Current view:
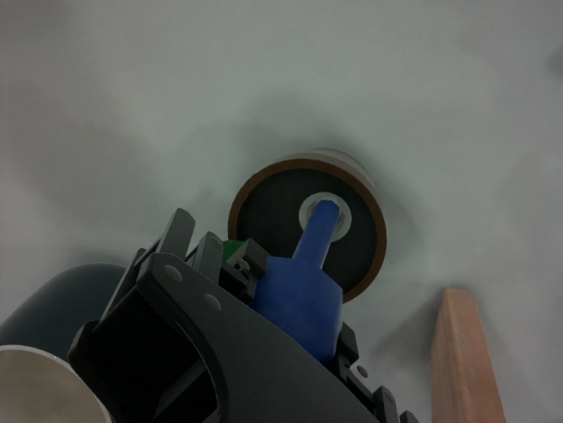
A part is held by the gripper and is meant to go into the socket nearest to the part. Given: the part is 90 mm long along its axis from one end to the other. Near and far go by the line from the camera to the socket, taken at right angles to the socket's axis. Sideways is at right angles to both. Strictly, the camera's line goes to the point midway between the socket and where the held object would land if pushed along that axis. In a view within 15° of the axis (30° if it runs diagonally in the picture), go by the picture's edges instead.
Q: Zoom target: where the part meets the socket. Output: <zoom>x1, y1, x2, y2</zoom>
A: <zoom>260, 100, 390, 230</zoom>
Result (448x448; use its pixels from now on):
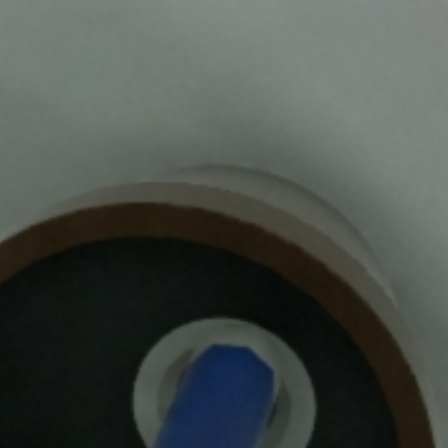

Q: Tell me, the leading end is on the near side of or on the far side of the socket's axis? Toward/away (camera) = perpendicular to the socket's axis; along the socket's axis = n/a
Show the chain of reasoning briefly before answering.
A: Leading end at [242, 355], socket at [223, 406]
Gap along the axis ≈ 1.3 mm
Pushed straight in, it lands at [243, 352]
Its miss has a component of 57.8 px to the near side
Scale that way ≈ 7.88 px/mm
Offset = 57.8 / 7.88 = 7.3 mm
=> Near side

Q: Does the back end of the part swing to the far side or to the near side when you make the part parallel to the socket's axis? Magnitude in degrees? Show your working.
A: If it were straight, the part would be seen about 19° from end-on
It's seen about 30° from end-on
Its back end leans 30 - 19 = 11° to the far side, so its leading end points to the near side
=> Near side, 11°

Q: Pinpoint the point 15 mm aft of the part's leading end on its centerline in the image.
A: [217, 417]

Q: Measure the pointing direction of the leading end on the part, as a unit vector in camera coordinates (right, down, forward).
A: [0.25, -0.48, 0.84]

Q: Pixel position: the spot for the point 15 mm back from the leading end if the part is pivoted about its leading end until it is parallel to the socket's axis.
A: [224, 396]
